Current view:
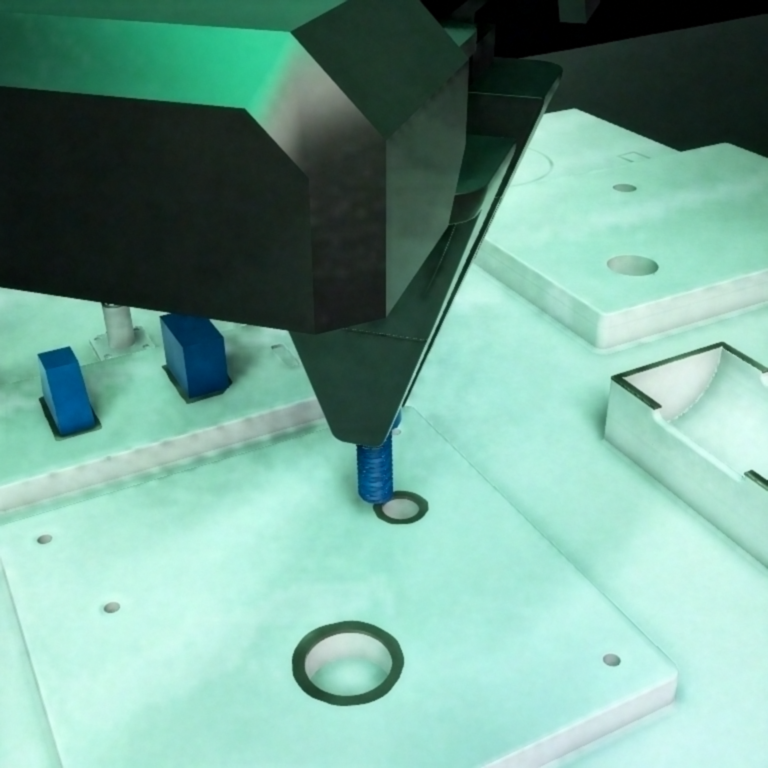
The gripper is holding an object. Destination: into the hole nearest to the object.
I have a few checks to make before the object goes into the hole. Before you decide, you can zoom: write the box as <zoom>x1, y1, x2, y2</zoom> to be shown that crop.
<zoom>310, 440, 450, 580</zoom>
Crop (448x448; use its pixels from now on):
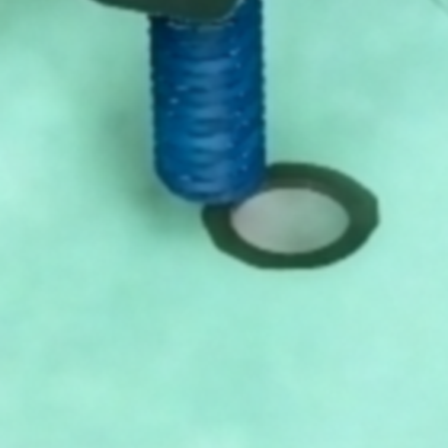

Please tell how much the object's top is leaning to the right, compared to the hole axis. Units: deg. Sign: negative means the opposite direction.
0

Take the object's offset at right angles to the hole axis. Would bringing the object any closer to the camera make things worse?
Yes
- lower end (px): (210, 171)
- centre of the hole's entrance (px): (290, 215)
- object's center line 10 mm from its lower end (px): (206, 55)
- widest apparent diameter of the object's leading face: 112 px
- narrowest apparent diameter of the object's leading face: 67 px
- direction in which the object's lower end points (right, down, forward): [0.02, 0.86, 0.51]
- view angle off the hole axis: 52°
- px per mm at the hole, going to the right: 13.6

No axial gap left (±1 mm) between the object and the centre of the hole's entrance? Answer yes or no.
no
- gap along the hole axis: 8.1 mm
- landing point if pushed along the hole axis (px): (212, 260)
